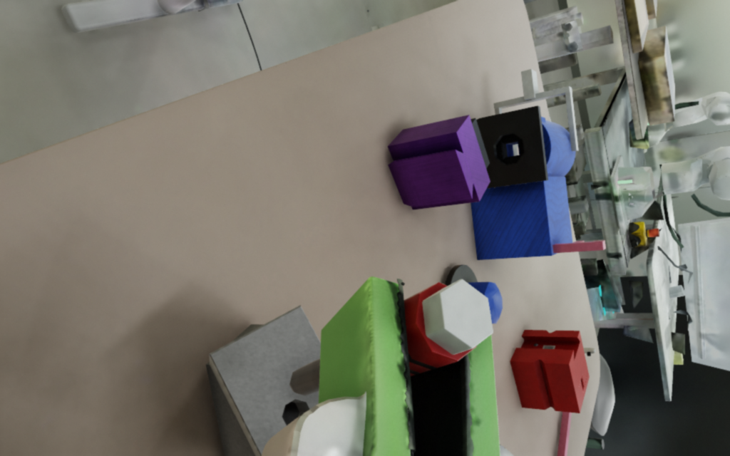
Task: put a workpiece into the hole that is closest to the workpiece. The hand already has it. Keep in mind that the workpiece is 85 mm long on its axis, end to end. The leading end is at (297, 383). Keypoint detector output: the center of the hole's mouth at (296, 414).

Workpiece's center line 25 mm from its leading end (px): (331, 369)
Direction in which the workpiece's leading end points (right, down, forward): [-0.48, 0.39, 0.79]

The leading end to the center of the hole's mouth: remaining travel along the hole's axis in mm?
Unclear from nearly end-on: probably 4 to 24 mm. A side view would help.
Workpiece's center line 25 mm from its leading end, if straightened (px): (310, 380)
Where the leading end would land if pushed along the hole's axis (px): (289, 386)

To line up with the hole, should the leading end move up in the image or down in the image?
Down

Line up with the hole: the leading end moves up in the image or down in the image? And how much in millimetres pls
Down, 9.3 mm

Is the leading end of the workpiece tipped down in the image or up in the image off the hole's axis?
Down

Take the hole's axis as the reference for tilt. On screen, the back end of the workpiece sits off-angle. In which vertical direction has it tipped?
Up

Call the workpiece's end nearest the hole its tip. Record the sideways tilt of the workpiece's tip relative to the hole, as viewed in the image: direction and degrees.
Left, 14°
